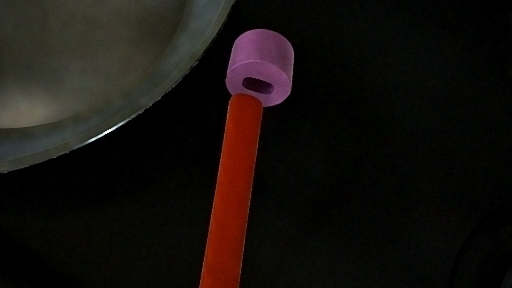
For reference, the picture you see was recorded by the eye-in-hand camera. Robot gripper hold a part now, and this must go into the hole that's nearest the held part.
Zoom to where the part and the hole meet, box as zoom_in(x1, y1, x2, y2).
zoom_in(200, 30, 370, 200)
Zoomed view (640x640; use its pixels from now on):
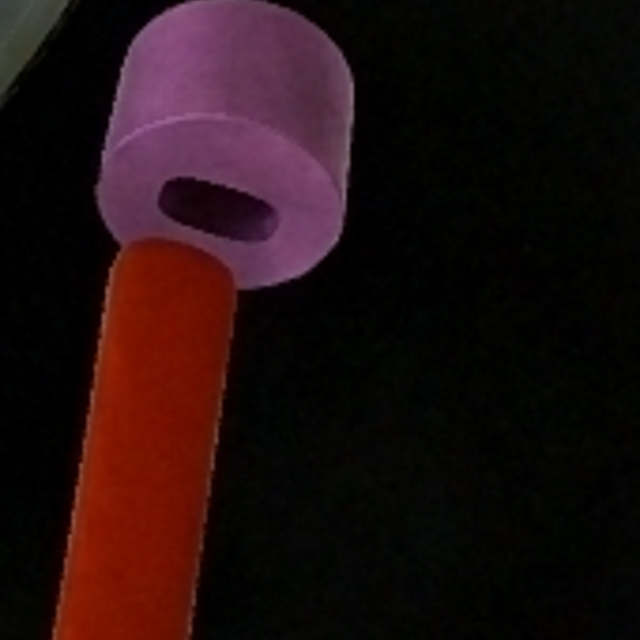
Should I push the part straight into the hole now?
Not yet. Shift the part 4.5 mm right and 6.9 mm to the far side. Then push it straight in.
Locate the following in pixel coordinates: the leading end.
(178, 251)
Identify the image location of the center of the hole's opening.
(218, 210)
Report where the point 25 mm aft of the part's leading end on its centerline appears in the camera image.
(154, 411)
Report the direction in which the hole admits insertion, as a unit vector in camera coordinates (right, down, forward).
[0.12, -0.84, 0.54]
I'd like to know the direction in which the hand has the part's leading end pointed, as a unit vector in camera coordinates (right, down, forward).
[0.10, -0.85, 0.52]
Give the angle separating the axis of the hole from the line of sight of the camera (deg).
48°
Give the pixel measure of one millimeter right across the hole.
7.1
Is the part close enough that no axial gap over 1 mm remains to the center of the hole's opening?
No
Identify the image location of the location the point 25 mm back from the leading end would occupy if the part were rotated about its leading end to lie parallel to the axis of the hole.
(150, 409)
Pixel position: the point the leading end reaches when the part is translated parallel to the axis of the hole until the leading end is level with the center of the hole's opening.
(192, 171)
